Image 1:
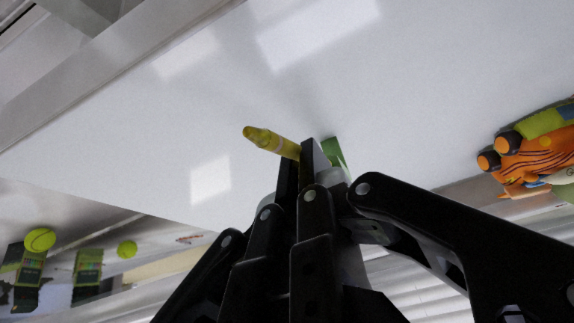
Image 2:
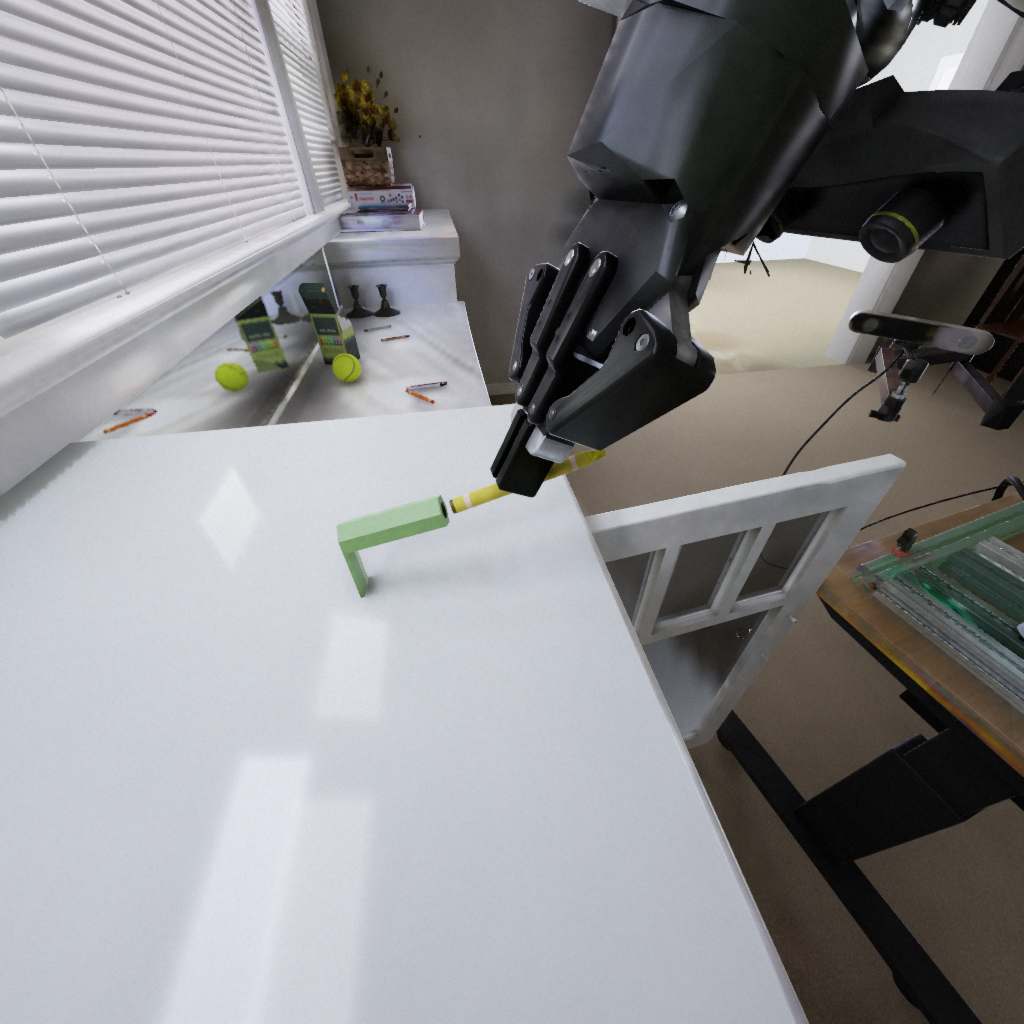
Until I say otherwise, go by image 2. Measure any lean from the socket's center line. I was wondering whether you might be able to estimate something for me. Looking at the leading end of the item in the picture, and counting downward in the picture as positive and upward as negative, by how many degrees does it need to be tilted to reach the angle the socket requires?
-5°
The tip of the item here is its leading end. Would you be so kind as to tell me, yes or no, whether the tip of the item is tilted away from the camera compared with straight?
No
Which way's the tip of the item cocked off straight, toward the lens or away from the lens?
Toward
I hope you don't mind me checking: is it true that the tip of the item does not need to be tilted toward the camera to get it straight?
Yes
